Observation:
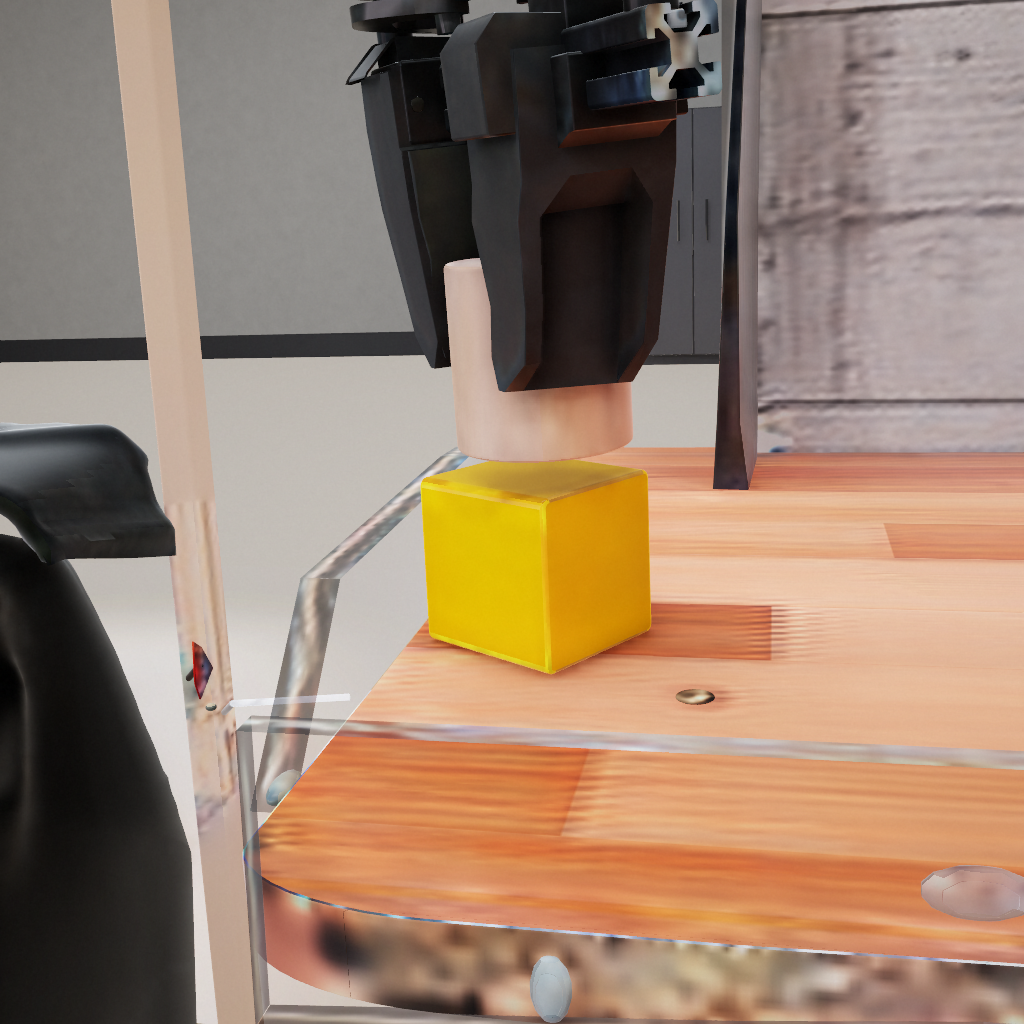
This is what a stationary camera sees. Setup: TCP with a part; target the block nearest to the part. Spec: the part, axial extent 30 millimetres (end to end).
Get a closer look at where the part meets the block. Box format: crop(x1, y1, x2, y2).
crop(370, 150, 870, 650)
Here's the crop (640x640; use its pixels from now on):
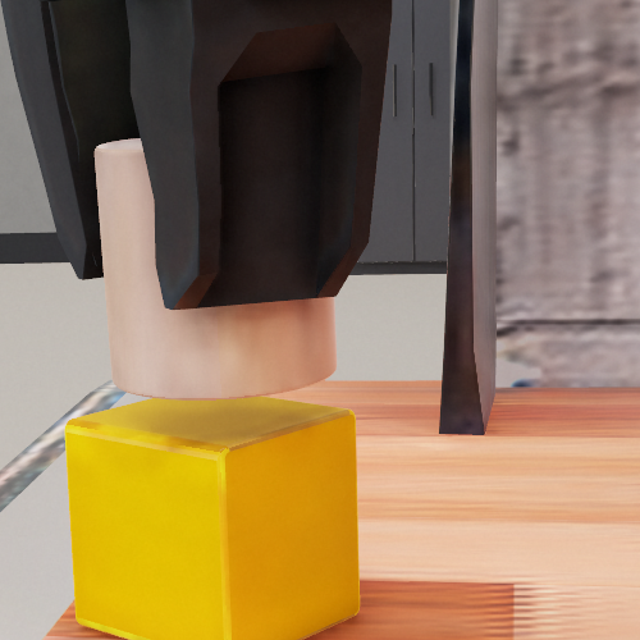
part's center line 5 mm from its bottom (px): (222, 337)
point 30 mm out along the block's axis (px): (200, 190)
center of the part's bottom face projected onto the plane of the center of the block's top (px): (226, 428)
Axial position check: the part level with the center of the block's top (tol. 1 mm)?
no
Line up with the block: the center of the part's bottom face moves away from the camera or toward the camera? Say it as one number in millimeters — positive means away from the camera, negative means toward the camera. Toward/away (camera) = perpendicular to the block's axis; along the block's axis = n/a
9.2
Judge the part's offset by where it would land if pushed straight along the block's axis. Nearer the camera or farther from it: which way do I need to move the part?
Farther from it.
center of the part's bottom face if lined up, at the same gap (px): (207, 362)
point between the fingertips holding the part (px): (209, 279)
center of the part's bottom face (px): (224, 375)
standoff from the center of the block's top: 7.0 mm
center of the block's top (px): (209, 413)
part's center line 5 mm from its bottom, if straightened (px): (223, 337)
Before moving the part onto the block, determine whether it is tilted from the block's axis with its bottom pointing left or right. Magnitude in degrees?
right, 1.2 degrees
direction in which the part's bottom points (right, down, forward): [0.06, 0.96, 0.27]
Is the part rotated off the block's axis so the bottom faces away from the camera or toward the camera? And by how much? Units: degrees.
away, 1.0 degrees
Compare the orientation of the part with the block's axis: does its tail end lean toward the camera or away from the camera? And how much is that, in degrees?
toward, 1.0 degrees
